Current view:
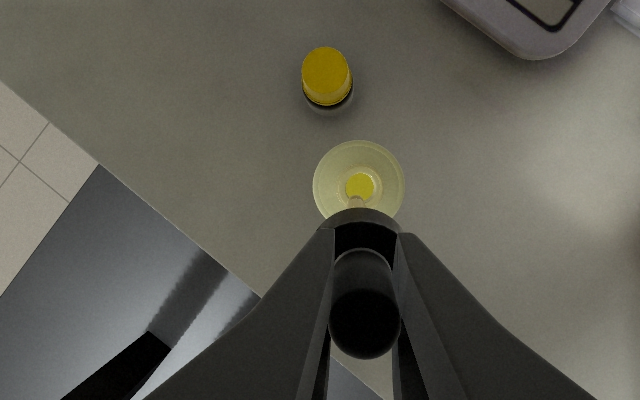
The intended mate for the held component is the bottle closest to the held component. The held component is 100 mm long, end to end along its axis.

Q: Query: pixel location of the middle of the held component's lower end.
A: (355, 201)

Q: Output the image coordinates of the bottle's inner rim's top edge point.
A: (360, 173)

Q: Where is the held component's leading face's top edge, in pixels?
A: (355, 193)

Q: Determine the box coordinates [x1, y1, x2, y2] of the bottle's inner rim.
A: [345, 173, 375, 203]

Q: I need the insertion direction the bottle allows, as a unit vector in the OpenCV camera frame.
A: [0.05, -0.05, 1.00]

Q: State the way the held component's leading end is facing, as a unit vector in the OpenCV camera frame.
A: [0.06, -0.20, 0.98]

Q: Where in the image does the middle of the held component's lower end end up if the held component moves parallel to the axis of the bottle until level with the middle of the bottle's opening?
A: (355, 200)

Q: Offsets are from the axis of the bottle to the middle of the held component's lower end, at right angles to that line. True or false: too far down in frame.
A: True

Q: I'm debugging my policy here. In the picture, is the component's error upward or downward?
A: Downward

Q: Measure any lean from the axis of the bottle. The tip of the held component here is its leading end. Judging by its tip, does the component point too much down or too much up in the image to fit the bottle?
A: up

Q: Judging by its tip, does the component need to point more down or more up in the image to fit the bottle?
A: down

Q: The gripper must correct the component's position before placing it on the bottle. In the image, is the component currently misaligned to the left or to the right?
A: To the left

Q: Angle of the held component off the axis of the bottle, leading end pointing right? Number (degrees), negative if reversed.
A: +0.3
